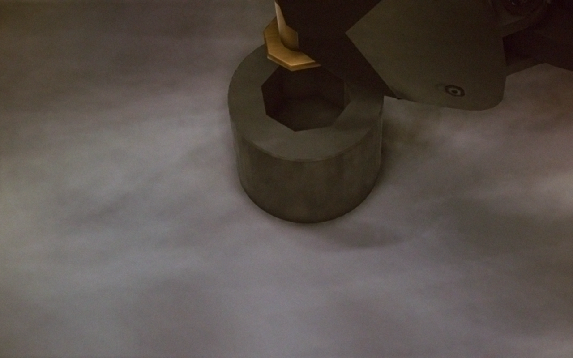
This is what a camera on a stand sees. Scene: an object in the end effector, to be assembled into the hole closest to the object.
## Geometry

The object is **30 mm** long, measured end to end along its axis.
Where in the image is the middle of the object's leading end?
(300,41)
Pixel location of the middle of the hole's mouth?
(305,94)
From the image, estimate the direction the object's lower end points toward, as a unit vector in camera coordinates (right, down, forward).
[0.08, 0.49, 0.87]
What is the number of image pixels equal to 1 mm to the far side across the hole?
3.1
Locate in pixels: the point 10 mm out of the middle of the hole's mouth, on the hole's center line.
(304,71)
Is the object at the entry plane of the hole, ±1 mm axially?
No
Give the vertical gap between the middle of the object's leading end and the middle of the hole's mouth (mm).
19.6
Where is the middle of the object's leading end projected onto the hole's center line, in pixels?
(303,48)
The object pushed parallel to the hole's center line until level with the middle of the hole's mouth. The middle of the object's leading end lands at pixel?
(302,86)
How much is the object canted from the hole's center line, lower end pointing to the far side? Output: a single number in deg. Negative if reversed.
+1
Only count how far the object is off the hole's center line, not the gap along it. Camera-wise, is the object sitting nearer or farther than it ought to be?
farther
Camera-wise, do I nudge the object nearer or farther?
nearer
